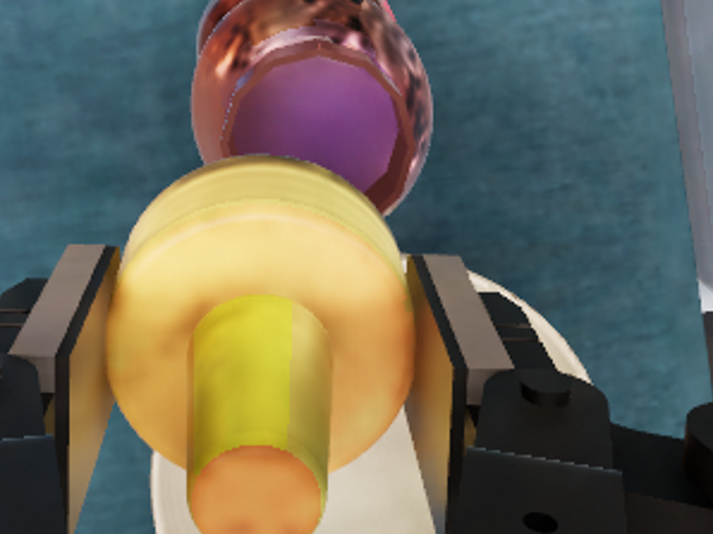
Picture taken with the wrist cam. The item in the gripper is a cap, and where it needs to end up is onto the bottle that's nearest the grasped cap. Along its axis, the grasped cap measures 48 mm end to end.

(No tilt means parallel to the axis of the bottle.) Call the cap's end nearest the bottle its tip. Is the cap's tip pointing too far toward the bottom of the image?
No
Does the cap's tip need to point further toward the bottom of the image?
Yes
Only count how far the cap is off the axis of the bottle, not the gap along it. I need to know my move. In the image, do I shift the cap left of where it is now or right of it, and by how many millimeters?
Right of it, 9.7 mm
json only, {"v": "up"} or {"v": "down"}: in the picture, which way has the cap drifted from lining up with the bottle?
{"v": "down"}
